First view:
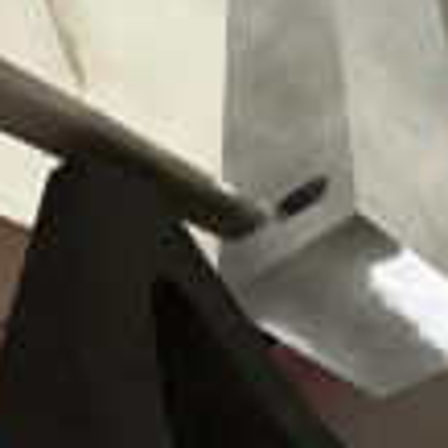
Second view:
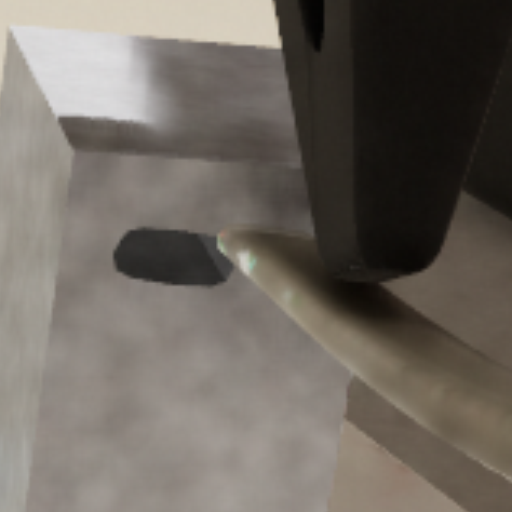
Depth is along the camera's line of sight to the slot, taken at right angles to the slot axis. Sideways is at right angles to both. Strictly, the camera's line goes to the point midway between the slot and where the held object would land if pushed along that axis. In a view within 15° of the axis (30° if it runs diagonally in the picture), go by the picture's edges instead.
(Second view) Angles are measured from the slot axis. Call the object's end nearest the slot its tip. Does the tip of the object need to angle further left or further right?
Further right

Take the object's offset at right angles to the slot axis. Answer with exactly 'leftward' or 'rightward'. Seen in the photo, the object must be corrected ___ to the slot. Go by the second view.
leftward

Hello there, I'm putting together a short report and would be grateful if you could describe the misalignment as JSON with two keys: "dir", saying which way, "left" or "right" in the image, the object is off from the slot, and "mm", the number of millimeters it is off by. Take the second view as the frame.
{"dir": "right", "mm": 6}

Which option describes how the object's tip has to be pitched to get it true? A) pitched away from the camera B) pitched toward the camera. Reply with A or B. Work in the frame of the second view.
B

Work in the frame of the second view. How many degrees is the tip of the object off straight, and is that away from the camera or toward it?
4.8°, away from the camera
